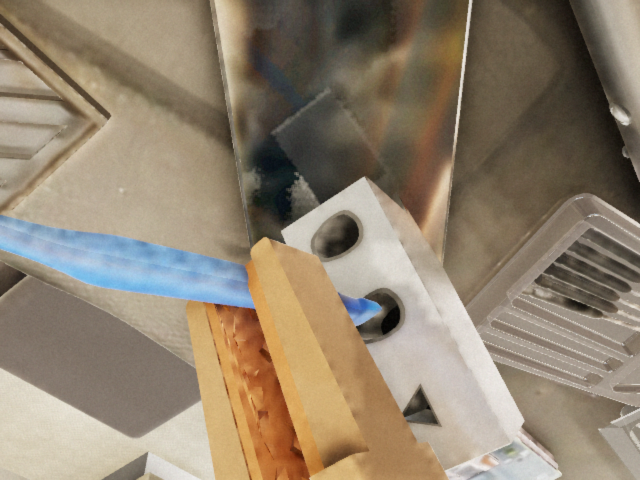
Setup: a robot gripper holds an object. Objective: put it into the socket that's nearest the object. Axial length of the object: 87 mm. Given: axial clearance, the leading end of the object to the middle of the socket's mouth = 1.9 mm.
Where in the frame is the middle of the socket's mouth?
[374, 316]

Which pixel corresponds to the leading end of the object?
[370, 315]

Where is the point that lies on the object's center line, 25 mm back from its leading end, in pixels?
[305, 302]

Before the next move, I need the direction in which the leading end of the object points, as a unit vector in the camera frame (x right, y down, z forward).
[0.60, 0.22, 0.77]

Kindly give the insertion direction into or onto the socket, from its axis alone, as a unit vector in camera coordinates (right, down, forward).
[0.44, 0.20, 0.88]

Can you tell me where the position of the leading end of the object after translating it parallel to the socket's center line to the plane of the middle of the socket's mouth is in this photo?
[372, 315]

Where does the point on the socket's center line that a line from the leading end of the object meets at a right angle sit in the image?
[371, 316]

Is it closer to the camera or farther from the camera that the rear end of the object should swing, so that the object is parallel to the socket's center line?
closer

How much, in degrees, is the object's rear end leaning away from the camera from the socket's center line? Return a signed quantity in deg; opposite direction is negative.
+11.0

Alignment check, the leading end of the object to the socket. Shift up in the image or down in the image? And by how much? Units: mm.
0.1 mm down
